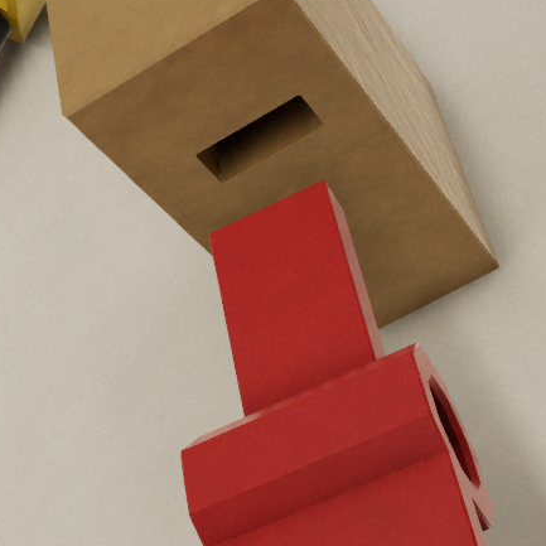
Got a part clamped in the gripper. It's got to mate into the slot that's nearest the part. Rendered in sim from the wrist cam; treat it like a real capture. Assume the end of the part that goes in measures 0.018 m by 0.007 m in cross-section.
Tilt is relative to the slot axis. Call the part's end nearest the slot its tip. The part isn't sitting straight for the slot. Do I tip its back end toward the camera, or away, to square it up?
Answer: Away
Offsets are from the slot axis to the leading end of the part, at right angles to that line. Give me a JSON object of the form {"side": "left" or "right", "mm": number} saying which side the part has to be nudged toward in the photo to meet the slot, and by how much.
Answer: {"side": "right", "mm": 1}
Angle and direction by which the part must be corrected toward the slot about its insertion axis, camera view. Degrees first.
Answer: 6° counterclockwise
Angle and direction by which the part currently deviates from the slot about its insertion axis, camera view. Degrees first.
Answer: 6° clockwise
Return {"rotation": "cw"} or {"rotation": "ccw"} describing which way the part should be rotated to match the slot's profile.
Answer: {"rotation": "ccw"}
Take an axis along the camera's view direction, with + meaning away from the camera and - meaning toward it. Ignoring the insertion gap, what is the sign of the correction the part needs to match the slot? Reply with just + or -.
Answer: +
